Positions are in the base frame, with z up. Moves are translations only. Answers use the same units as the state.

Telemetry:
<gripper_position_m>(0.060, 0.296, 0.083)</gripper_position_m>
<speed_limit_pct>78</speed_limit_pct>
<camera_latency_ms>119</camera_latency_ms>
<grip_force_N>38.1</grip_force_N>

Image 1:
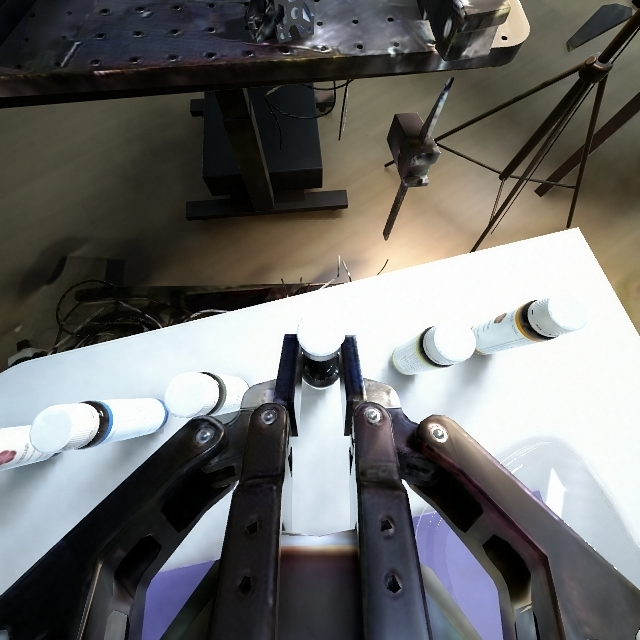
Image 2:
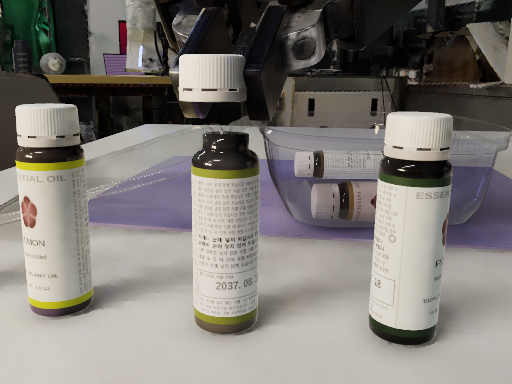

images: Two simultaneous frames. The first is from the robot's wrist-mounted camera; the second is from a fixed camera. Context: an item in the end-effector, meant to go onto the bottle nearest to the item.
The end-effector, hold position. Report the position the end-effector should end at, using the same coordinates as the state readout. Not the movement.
(0.060, 0.296, 0.083)
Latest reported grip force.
38.1 N
